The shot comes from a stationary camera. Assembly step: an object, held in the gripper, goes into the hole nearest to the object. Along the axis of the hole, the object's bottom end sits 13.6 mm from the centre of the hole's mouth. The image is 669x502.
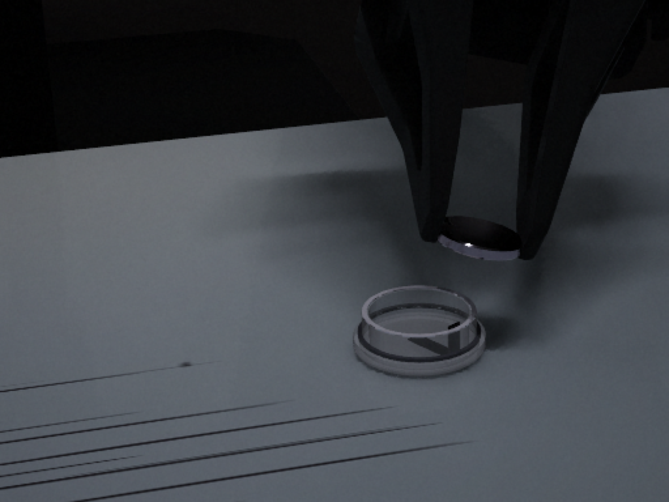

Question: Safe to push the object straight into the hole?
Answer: No. Tilt the object's upper end 12° left and 4° toward the camera, pivoting on its lower end. Shift the object 12.6 mm left and 4.8 mm toward the camera. Then slide it straight in.
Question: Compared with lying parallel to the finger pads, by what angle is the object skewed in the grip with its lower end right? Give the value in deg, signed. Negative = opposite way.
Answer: 0
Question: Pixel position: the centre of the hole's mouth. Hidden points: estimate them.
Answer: (419,310)
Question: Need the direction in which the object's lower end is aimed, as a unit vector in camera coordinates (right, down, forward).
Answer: [-0.18, 0.92, 0.34]
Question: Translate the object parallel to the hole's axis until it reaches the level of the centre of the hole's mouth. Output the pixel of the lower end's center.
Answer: (475,301)
